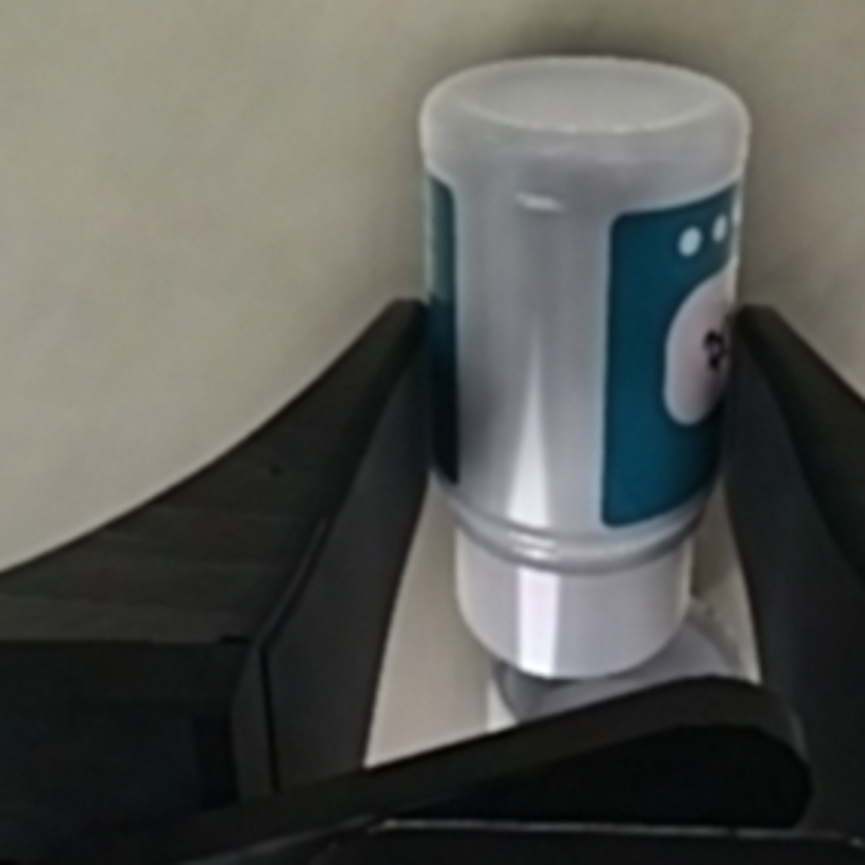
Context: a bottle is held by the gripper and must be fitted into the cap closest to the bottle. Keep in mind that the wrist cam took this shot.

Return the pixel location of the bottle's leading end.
(573, 578)
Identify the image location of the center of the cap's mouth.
(619, 659)
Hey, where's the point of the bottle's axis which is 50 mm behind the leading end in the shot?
(581, 237)
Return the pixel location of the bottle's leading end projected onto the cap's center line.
(622, 572)
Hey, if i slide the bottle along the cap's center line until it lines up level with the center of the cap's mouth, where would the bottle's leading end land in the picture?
(571, 666)
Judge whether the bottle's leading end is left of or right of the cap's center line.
Left
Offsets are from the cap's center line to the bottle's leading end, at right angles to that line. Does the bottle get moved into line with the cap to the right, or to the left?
right
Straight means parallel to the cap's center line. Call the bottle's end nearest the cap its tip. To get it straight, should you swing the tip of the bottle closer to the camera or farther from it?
closer
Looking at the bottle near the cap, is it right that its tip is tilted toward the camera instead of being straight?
No
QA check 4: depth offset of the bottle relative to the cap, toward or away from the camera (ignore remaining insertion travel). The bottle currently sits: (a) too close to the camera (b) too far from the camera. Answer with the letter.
a
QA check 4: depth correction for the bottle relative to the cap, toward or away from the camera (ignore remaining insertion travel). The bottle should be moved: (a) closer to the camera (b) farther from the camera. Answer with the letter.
b
